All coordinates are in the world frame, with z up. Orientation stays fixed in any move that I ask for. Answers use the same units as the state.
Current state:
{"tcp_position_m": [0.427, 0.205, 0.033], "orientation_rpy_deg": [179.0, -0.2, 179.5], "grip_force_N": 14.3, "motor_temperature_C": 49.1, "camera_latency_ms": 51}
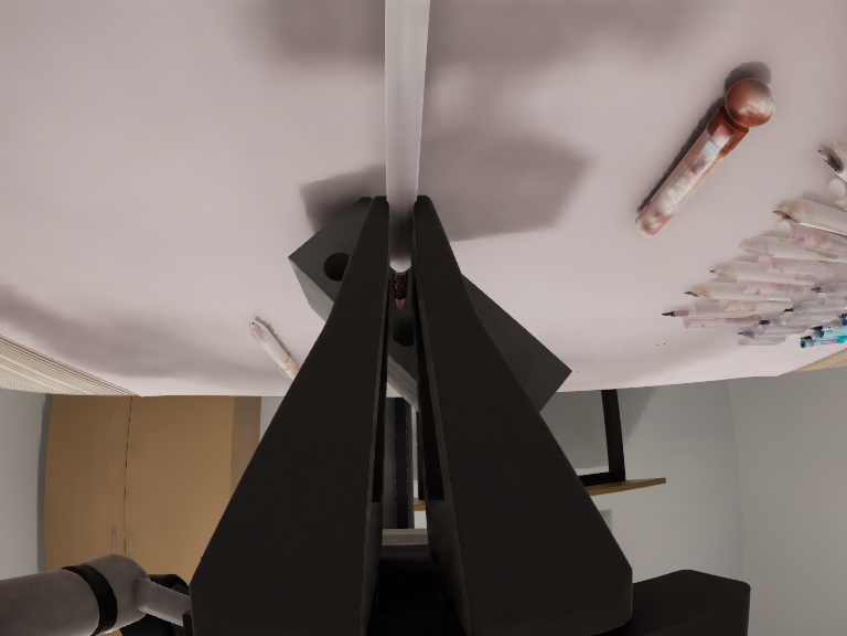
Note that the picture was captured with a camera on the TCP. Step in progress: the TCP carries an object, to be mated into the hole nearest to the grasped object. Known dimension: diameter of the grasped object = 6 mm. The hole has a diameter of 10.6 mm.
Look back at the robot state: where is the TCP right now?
[0.427, 0.205, 0.033]
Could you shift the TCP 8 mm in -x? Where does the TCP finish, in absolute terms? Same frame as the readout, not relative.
[0.419, 0.205, 0.033]
